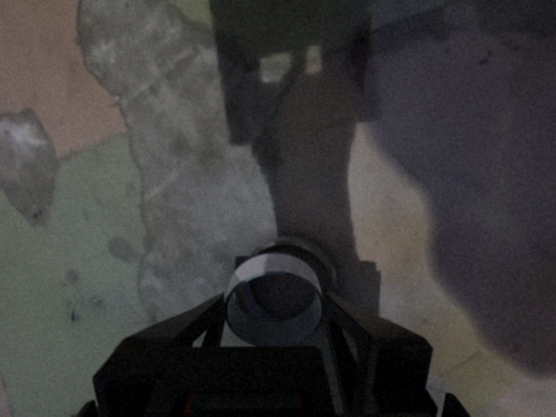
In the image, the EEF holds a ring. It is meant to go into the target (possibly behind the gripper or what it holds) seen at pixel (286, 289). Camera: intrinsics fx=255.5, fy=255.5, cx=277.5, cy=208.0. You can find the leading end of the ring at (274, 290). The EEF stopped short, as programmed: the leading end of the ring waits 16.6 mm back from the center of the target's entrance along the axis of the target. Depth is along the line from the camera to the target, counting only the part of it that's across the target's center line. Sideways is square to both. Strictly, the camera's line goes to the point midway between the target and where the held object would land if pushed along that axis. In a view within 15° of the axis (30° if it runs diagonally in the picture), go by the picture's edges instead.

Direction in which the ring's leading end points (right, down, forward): [-0.03, -0.39, 0.92]
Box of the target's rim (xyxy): [242, 244, 333, 332]
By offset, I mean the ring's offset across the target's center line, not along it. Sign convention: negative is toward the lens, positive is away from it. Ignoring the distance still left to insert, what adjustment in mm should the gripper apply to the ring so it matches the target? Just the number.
3.7
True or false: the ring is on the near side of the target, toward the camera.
True
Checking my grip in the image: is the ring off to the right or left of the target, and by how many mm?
Left, 7.7 mm
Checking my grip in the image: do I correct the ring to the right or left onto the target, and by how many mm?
Right, 7.7 mm
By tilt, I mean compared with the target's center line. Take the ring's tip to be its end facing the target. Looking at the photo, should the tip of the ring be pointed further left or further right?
It should be pointed further right.
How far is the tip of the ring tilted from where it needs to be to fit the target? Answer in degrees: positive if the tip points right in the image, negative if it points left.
-16°
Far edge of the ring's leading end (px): (259, 322)
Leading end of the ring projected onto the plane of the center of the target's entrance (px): (278, 280)
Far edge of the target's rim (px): (271, 328)
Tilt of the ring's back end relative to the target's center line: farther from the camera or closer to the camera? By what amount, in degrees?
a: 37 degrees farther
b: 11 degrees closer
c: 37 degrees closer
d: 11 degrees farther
d
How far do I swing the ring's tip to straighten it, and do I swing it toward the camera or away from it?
11°, away from the camera
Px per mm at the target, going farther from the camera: 1.3
